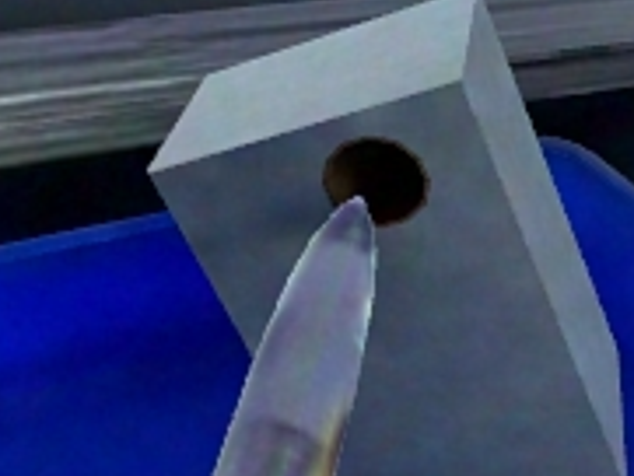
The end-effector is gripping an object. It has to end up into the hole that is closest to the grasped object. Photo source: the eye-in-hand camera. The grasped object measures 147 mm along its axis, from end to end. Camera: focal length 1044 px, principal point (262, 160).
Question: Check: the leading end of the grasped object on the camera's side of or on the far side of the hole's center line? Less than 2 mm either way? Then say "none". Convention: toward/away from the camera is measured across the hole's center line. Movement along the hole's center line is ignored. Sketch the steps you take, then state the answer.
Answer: Leading end at (358, 201), hole at (375, 182)
Gap along the axis ≈ 3.1 mm
Pushed straight in, it lands at (361, 191)
Its miss has a component of 12.5 px away from the camera
Scale that way ≈ 4.86 px/mm
Offset = 12.5 / 4.86 = 2.6 mm
=> far side
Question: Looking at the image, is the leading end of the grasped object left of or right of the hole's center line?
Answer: left
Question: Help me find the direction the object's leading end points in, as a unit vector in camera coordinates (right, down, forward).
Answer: [0.24, -0.49, 0.84]
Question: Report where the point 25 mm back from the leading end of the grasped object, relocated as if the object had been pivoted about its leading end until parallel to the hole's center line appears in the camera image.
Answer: (331, 292)
